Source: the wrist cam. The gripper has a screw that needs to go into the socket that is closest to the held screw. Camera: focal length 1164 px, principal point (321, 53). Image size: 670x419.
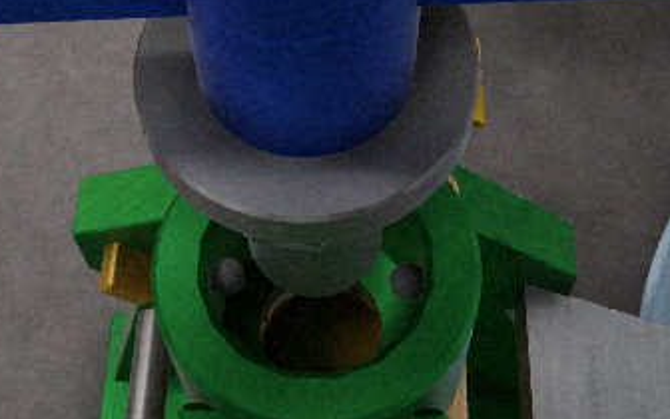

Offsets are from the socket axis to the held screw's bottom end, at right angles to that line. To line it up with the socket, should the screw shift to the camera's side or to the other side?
the camera's side
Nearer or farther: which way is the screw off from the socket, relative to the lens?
Farther
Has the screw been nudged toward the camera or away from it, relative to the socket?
Away from it
